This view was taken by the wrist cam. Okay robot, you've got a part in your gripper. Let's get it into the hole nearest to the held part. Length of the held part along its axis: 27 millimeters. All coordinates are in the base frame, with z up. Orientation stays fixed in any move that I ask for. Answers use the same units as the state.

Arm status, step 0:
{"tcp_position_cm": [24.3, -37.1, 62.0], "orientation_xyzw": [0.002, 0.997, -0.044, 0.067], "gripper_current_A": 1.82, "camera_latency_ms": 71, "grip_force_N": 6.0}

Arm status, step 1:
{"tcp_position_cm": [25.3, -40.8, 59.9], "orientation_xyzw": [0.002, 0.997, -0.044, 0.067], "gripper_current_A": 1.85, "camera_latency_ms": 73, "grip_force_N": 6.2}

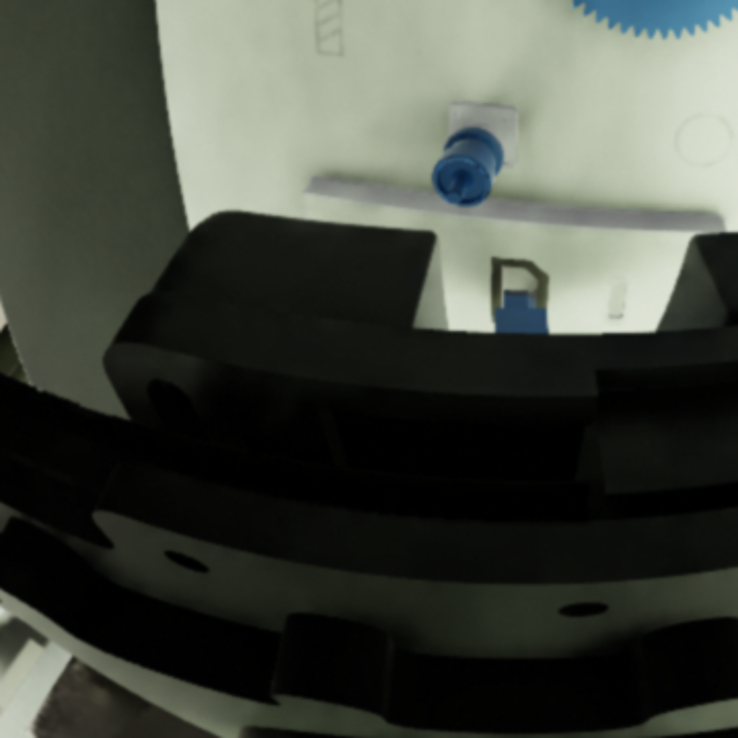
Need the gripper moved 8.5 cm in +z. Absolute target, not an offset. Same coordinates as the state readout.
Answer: [25.3, -40.8, 68.4]

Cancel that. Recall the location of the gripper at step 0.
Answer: [24.3, -37.1, 62.0]

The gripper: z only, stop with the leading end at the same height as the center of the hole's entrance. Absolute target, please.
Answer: [25.3, -40.8, 58.6]

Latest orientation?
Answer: [0.002, 0.997, -0.044, 0.067]
